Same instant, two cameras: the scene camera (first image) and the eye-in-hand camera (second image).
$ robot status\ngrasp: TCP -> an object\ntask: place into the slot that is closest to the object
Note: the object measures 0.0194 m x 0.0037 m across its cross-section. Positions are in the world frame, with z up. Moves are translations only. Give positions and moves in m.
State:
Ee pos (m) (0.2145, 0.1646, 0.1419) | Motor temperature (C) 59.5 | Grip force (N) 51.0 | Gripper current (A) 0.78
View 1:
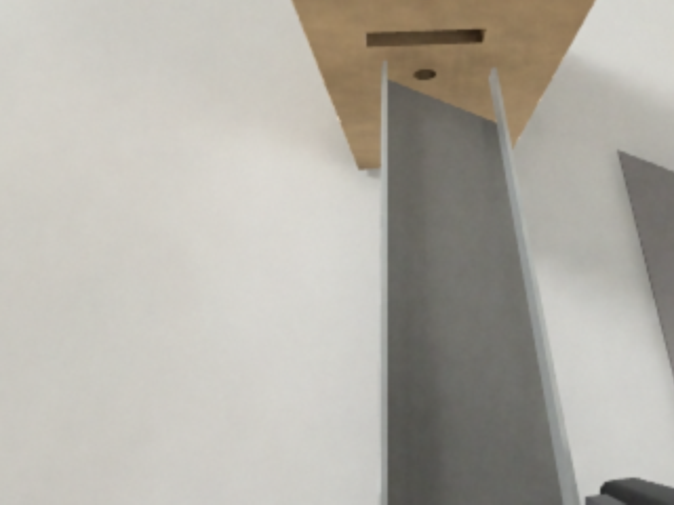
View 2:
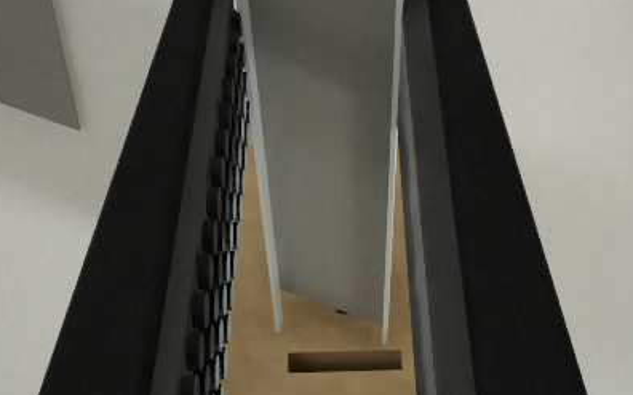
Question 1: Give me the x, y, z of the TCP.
(0.2145, 0.1646, 0.1419)
